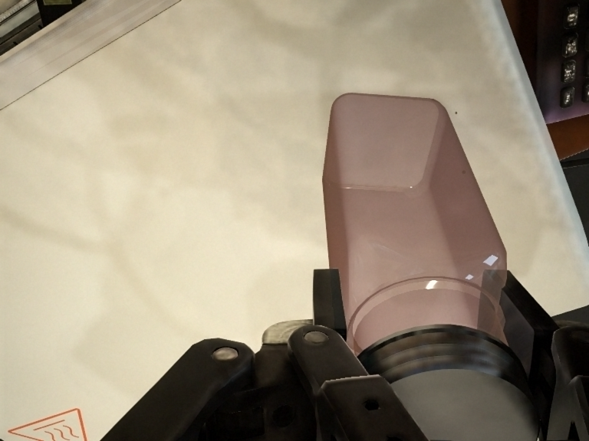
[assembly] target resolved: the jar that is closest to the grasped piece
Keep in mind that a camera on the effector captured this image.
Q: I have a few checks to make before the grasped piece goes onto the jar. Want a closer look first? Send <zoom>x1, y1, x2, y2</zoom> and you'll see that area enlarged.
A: <zoom>270, 151, 560, 441</zoom>
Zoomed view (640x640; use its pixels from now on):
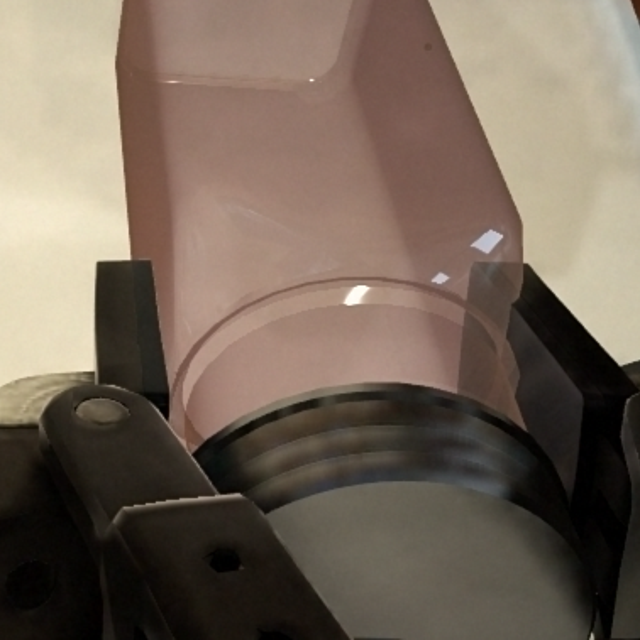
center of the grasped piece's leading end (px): (355, 540)
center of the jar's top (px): (363, 493)
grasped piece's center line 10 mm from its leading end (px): (372, 616)
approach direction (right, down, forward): [0.03, -0.63, 0.78]
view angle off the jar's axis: 53.8 degrees
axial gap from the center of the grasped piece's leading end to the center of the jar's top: 0.55 cm
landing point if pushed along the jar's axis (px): (347, 497)
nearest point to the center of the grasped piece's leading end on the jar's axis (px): (371, 536)
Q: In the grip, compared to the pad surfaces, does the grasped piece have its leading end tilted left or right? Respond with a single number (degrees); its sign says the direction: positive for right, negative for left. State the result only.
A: 1.4
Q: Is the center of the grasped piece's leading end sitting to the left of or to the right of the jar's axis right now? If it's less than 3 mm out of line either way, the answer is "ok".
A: ok
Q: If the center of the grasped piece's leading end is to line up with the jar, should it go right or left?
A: right
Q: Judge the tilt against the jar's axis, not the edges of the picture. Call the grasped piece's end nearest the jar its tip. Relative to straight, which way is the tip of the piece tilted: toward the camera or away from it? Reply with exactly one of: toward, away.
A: away
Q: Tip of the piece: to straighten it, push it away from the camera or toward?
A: Toward
